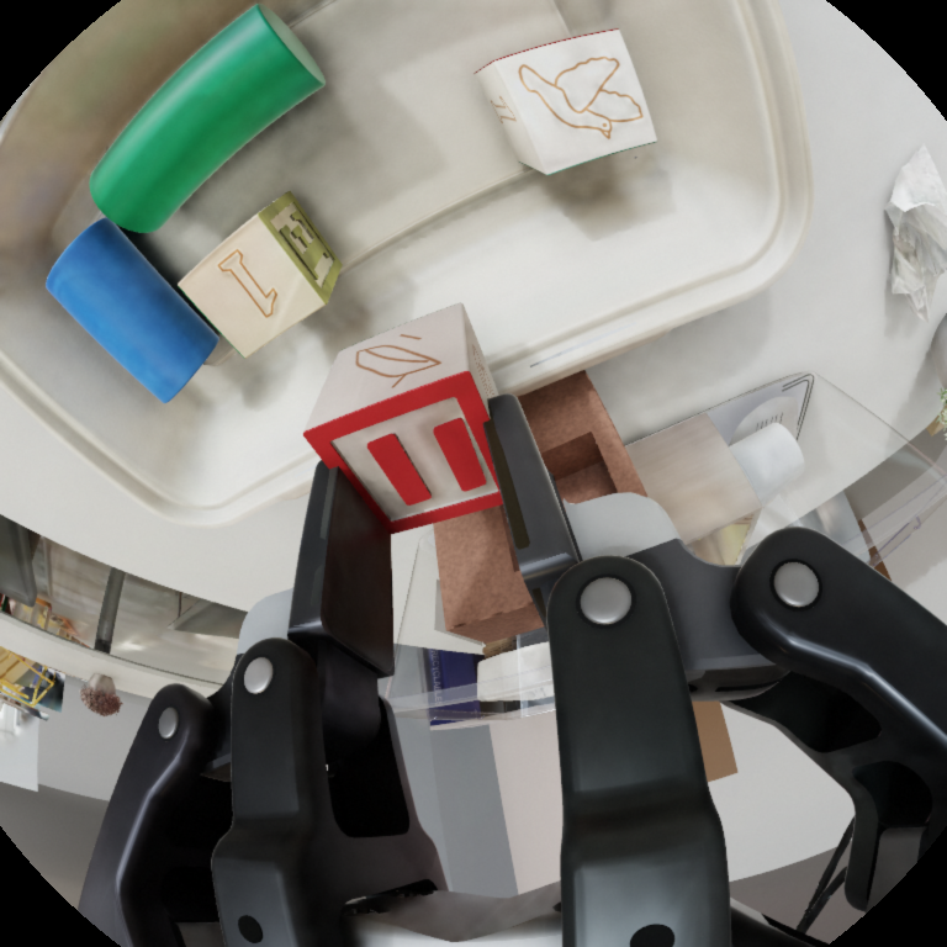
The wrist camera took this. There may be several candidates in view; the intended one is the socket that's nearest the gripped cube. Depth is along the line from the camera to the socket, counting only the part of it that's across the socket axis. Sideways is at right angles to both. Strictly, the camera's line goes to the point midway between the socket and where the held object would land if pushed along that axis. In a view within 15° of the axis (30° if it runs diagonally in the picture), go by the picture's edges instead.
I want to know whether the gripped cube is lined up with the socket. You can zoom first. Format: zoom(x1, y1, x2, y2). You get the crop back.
zoom(250, 250, 750, 750)
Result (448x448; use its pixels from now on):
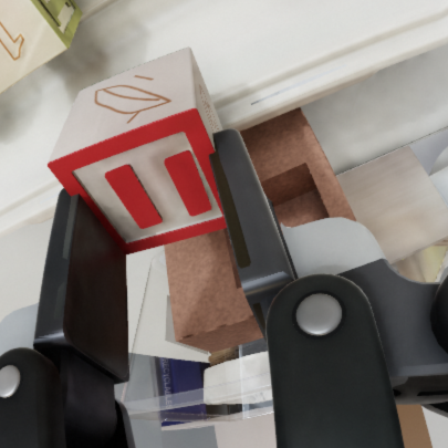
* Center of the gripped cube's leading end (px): (178, 195)
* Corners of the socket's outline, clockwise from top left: (217, 201), (305, 162), (342, 248), (236, 288)
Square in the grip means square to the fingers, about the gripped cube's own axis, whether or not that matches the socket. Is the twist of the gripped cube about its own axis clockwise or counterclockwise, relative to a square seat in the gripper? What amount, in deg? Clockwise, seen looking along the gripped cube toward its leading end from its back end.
Clockwise, 5 deg
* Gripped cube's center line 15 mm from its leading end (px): (153, 150)
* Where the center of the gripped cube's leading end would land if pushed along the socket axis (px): (236, 251)
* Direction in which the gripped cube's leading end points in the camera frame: [0.33, 0.67, 0.67]
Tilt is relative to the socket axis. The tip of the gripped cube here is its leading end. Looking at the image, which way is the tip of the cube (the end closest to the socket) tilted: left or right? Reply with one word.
left
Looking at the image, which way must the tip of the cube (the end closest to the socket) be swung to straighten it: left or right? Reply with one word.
right
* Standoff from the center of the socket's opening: 37.6 mm
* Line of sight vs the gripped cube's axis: 50 deg
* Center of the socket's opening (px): (274, 222)
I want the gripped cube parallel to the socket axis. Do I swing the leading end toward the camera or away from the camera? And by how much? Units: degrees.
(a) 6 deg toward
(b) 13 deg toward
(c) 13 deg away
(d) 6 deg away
d
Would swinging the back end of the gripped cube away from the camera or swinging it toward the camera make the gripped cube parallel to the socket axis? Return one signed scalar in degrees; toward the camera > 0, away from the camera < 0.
6
